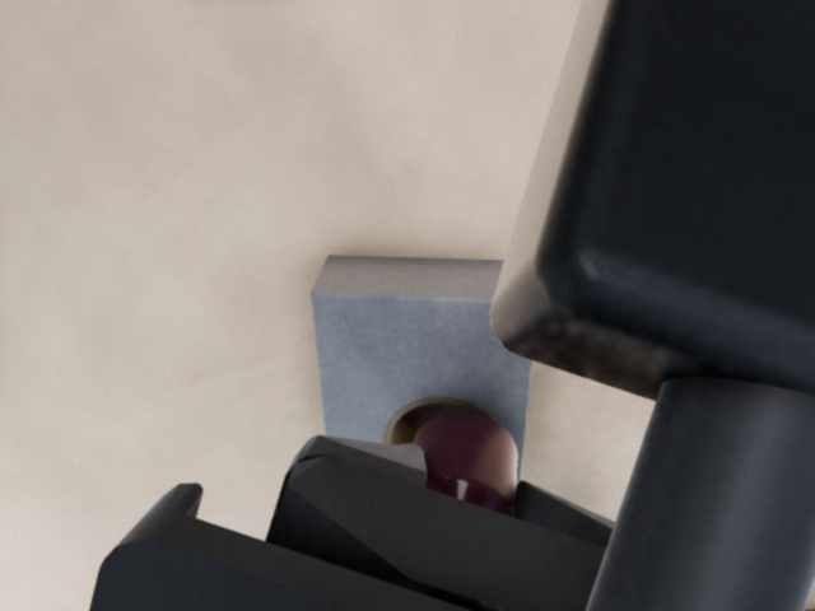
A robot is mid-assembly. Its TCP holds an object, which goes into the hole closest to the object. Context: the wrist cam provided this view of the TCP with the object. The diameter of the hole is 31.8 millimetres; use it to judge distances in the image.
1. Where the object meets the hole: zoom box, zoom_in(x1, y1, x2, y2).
zoom_in(330, 330, 590, 590)
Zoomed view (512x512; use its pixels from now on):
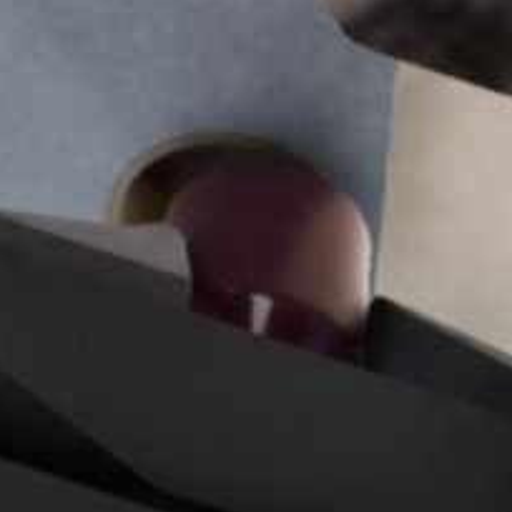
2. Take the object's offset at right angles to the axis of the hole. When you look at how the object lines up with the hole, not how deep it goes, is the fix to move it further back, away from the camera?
Yes
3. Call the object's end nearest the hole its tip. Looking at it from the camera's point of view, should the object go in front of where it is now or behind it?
behind
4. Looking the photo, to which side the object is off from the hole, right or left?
Right
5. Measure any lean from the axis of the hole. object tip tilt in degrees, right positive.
3.7
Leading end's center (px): (265, 240)
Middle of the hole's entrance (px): (222, 225)
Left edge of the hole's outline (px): (119, 218)
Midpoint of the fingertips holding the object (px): (258, 303)
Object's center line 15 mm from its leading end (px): (256, 313)
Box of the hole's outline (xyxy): [119, 144, 326, 300]
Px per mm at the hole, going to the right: 6.5
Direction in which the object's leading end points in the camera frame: [0.16, -0.47, 0.87]
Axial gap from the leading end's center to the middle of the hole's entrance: 6.1 mm
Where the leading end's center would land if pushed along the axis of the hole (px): (266, 213)
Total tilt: 4.0°
